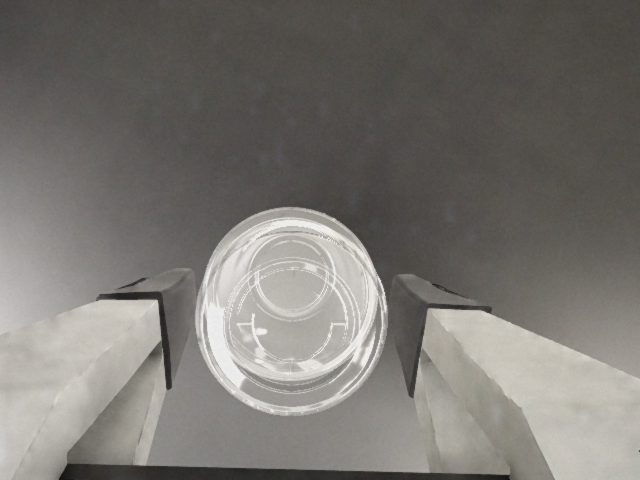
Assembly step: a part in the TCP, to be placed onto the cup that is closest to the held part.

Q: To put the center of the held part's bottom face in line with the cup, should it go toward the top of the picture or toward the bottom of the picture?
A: Up
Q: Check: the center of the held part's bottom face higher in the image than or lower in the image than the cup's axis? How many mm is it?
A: Lower, 5.3 mm
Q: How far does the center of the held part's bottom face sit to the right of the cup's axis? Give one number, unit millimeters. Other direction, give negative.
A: 0.4
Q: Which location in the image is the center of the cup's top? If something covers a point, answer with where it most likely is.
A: (290, 295)
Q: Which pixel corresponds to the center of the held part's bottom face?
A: (292, 318)
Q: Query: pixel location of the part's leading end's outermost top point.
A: (291, 220)
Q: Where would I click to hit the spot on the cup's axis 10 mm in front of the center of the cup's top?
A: (290, 302)
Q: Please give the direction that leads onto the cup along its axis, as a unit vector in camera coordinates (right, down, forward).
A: [-0.03, -0.08, 1.00]
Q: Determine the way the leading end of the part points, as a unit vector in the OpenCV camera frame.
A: [-0.03, -0.07, 1.00]
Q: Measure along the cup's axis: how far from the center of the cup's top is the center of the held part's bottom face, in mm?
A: Hard to tell from nearly end-on: about 0 to 7 mm. A look from the side would settle it.
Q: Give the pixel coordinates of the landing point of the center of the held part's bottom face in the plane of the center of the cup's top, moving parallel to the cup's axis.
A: (292, 316)
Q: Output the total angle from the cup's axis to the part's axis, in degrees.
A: 1.0°
